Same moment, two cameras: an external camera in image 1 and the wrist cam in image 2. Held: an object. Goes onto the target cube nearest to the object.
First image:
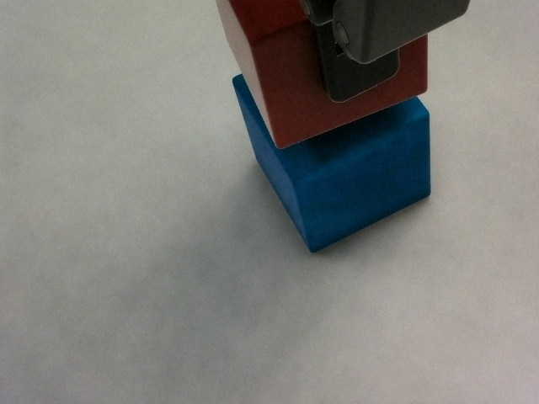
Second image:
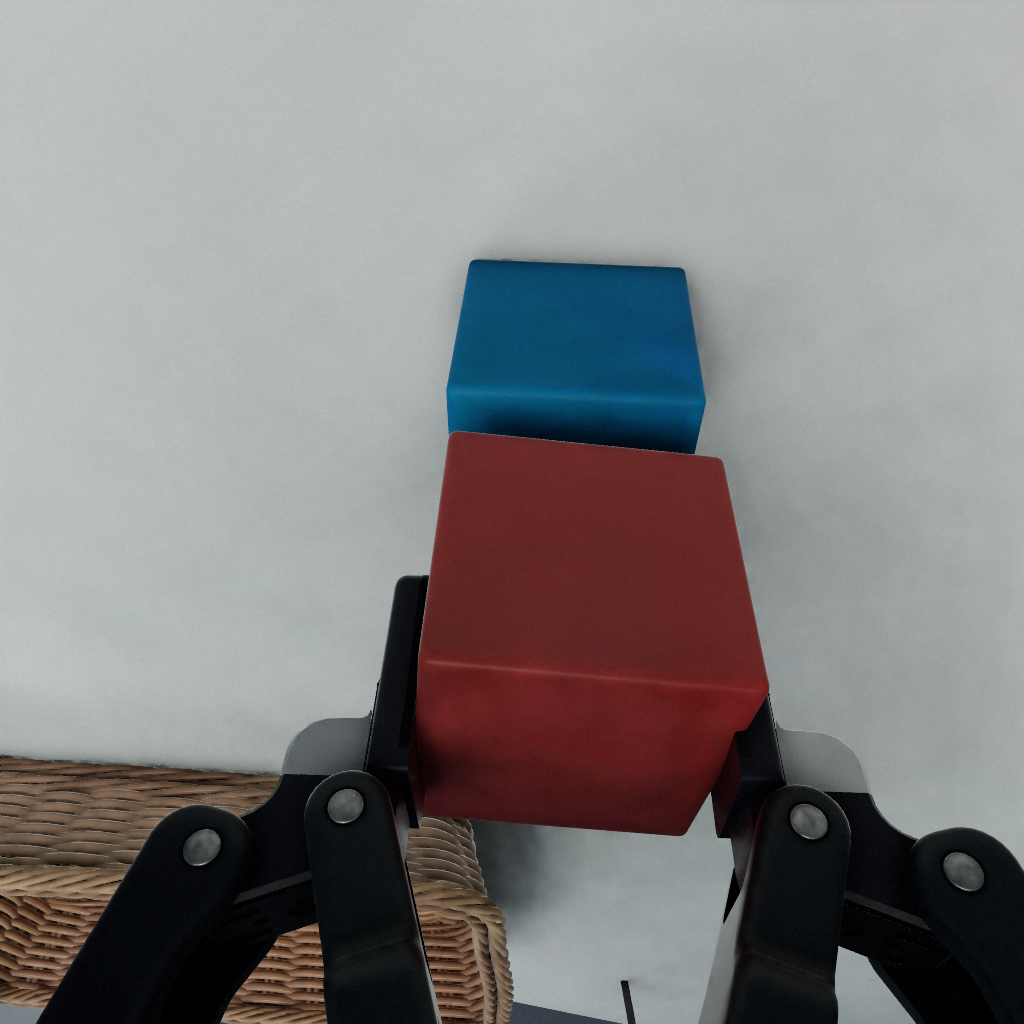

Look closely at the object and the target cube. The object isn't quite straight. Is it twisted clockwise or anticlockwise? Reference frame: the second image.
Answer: clockwise
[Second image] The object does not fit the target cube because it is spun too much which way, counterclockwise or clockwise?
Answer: clockwise
